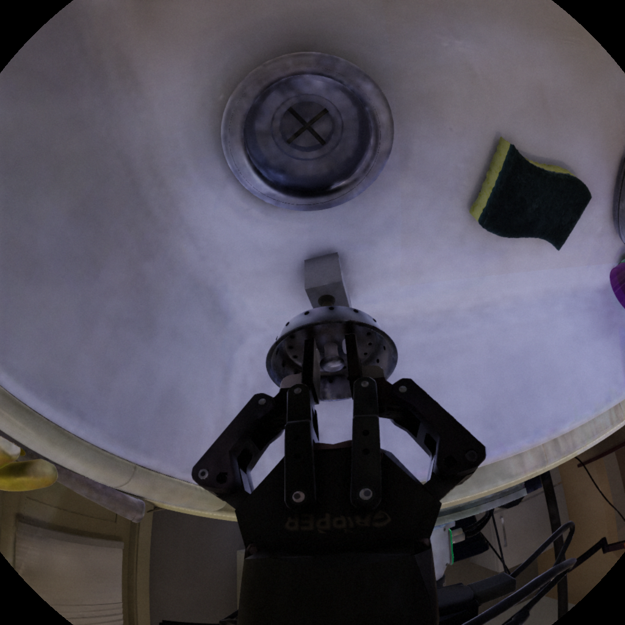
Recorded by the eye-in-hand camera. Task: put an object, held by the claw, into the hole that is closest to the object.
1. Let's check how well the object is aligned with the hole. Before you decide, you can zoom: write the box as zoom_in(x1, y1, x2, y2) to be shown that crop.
zoom_in(260, 270, 360, 370)
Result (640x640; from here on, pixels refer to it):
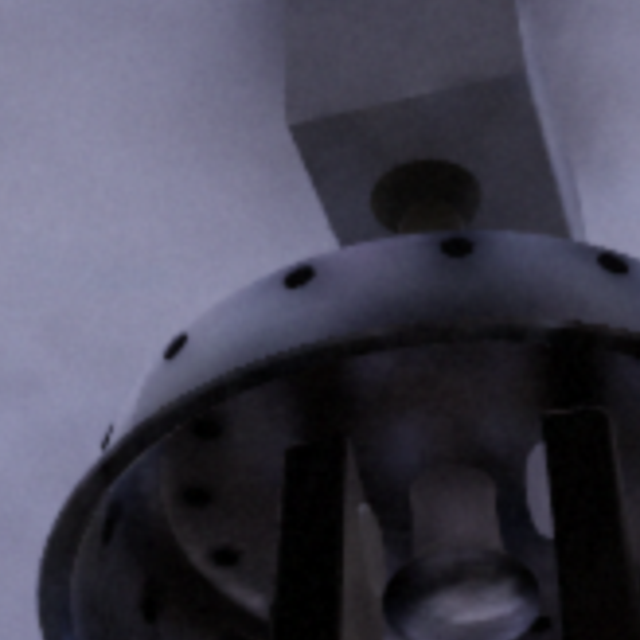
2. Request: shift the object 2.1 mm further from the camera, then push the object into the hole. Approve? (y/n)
No. That move goes the wrong way. Tilt the object's rear end 6 degrees further from the camera, pivoting on its leading end. Shift the object 2.1 mm nearer to the camera. Then guide it straight in.
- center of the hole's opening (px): (426, 199)
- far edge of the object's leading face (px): (432, 244)
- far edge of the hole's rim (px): (429, 238)
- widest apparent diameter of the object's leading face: 64 px
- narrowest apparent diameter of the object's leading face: 49 px
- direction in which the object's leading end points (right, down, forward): [-0.01, -0.66, 0.75]
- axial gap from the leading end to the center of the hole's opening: 1.5 mm
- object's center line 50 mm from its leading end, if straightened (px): (460, 569)
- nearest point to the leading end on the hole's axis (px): (426, 208)
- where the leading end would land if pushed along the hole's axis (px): (429, 211)
